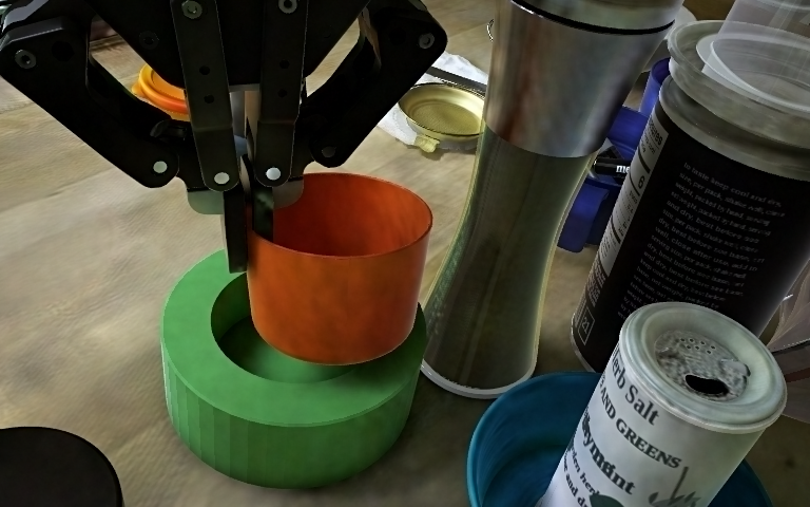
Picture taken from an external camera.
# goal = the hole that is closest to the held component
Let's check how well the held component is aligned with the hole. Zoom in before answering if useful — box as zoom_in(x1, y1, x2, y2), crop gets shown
zoom_in(100, 97, 510, 507)
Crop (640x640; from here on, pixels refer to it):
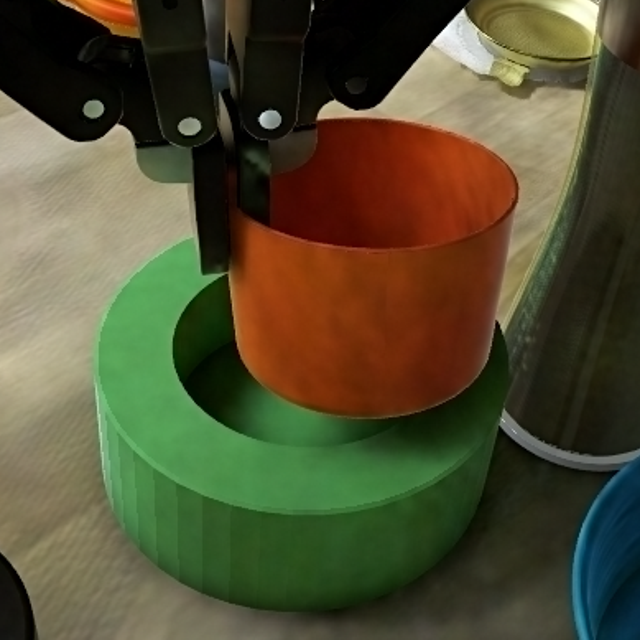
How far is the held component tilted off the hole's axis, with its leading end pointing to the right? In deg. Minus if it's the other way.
+4
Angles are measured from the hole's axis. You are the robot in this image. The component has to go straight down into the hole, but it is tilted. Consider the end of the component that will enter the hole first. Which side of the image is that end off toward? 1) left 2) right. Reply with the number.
2
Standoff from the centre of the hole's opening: 6 mm
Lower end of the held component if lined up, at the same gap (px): (309, 329)
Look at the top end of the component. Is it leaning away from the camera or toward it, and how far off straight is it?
Away from the camera, 11 degrees
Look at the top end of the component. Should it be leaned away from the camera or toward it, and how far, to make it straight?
Toward the camera, 11 degrees
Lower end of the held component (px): (364, 349)
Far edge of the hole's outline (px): (319, 257)
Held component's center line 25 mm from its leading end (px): (368, 268)
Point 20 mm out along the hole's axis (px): (312, 289)
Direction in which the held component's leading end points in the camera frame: [-0.08, 0.87, 0.49]
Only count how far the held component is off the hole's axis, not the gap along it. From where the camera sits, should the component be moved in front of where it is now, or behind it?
behind
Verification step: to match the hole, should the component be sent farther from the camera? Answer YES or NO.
YES
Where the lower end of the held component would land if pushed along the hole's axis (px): (362, 364)
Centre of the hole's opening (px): (308, 344)
